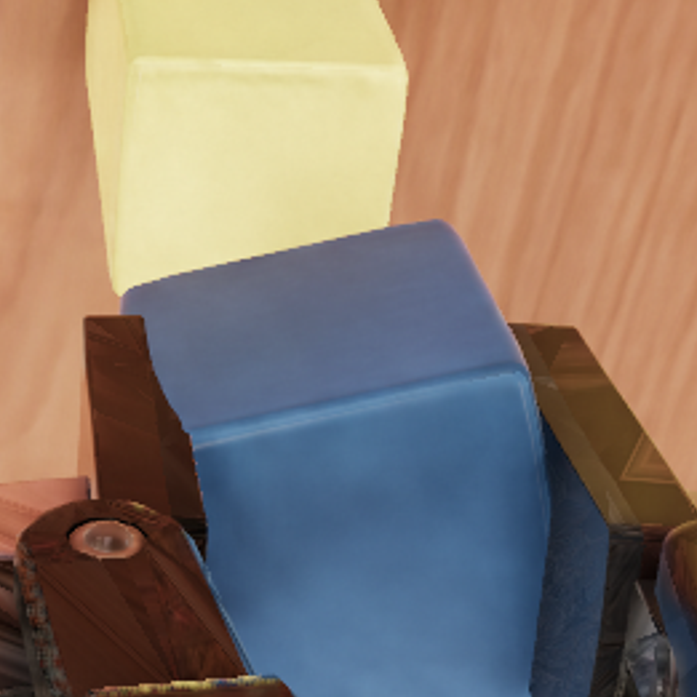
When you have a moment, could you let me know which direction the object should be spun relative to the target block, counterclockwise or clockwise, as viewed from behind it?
Clockwise
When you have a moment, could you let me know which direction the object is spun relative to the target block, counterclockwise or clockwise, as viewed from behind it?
Counterclockwise
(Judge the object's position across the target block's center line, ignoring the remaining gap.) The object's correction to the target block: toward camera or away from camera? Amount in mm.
Toward camera, 2.4 mm.
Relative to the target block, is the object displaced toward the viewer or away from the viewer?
Away from the viewer
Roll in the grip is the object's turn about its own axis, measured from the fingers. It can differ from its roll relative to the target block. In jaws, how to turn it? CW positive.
+15°
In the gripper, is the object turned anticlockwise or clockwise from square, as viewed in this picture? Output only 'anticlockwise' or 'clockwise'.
anticlockwise
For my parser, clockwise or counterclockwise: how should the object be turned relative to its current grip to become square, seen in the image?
clockwise
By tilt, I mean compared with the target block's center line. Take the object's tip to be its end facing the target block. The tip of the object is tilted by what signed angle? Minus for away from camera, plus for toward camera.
-8°
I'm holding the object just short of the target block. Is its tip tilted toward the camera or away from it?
Away from the camera.
